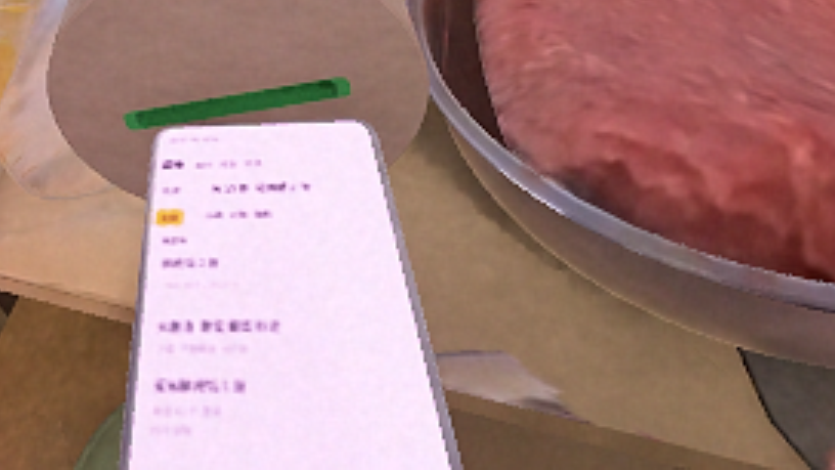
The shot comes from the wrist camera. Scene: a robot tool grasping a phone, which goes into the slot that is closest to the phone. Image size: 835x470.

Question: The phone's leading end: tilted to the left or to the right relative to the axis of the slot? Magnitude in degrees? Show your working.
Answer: Leading end at (261, 126)
50 mm back along its center line: (271, 262)
If it were straight, that would be at (270, 264)
The difference has a component of 0.6 px to the right
At about 3.52 px/mm, that's 0.6 / 3.52 = 0.2 mm
Its tail end leans asin(0.2 / 50) = 0° that way
Answer: 0°

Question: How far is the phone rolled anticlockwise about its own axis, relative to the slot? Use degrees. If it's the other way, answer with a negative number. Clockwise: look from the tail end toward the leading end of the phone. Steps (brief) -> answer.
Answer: Across its leading end, its midline runs from (163, 130) to (363, 122)
Matched to the slot, that would run from (167, 141) to (361, 110)
So it's rolled about 10° clockwise
Answer: -10

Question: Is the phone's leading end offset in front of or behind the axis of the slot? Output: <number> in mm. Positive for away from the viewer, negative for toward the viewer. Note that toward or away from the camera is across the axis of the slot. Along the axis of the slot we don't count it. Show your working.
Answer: Leading end at (261, 126), slot at (233, 104)
Gap along the axis ≈ 17.8 mm
Pushed straight in, it lands at (259, 88)
Its miss has a component of 16.4 px toward the viewer
Scale that way ≈ 1.87 px/mm
Offset = 16.4 / 1.87 = 8.8 mm
Answer: -8.8

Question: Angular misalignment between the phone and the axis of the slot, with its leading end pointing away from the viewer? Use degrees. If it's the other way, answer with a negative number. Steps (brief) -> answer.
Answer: If it were straight, the phone would be seen about 50° from end-on
It's seen about 48° from end-on
Its tail end leans 50 - 48 = 2° toward the viewer, so its leading end points away from the viewer
Answer: 2
